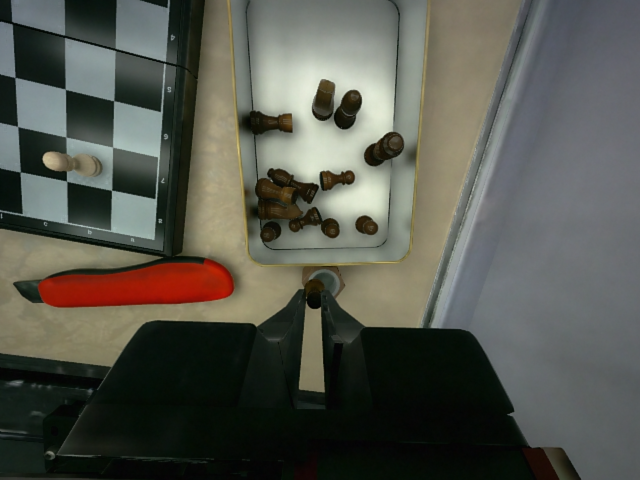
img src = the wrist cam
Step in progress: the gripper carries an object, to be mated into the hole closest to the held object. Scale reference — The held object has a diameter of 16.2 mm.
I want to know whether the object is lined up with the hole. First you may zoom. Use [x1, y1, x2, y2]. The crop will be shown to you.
[260, 250, 360, 350]
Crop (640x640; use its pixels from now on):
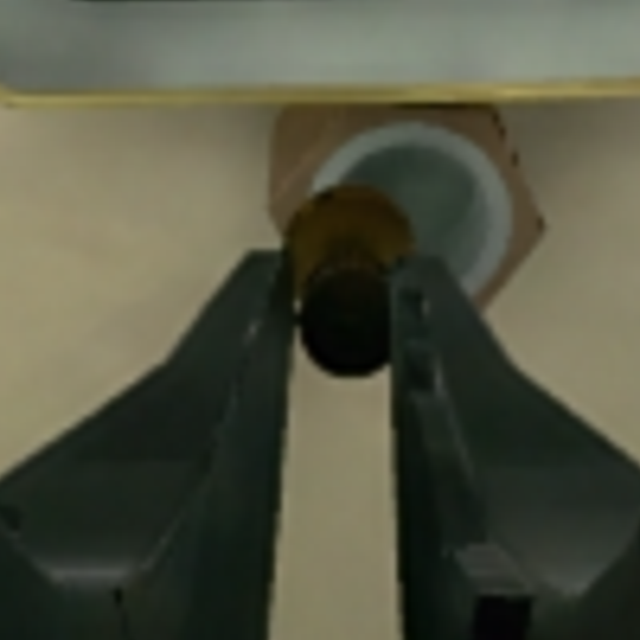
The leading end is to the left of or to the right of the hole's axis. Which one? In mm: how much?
7.5 mm left
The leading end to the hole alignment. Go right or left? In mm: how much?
7.5 mm right
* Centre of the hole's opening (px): (407, 222)
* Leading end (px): (349, 241)
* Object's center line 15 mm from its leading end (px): (350, 290)
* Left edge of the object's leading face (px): (284, 248)
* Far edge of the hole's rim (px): (415, 299)
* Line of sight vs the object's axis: 21°
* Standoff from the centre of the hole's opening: 3.8 mm
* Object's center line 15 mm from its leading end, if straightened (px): (352, 298)
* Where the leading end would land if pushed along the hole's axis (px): (348, 228)
